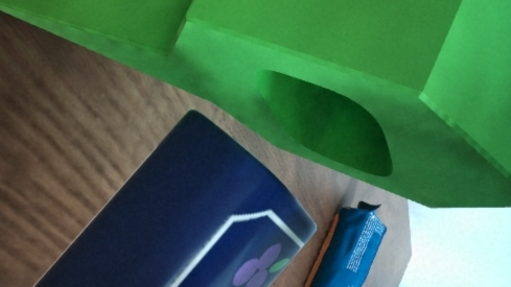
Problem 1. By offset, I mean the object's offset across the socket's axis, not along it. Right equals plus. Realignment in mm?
7.0 mm
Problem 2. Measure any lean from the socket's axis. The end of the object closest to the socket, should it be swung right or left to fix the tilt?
It should be swung left.
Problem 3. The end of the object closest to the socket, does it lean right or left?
It leans right.
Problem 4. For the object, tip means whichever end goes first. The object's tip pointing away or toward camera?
toward
